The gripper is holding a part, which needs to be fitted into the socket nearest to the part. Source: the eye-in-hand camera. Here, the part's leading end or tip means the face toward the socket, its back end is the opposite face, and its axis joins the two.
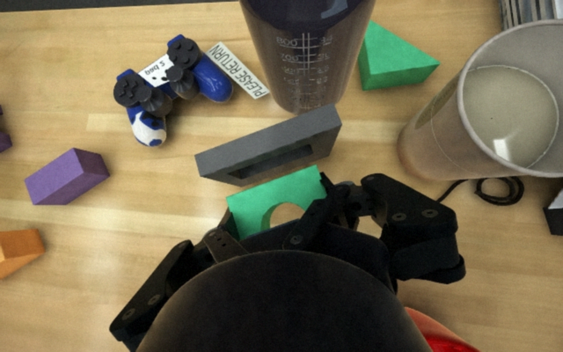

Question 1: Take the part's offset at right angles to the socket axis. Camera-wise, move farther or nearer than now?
Farther
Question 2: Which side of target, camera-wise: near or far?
Near.
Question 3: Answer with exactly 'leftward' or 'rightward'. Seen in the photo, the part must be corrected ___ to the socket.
rightward
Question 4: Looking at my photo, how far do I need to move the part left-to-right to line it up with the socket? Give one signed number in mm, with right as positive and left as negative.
+5.5 mm
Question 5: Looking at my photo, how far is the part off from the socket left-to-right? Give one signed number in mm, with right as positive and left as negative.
-5.5 mm
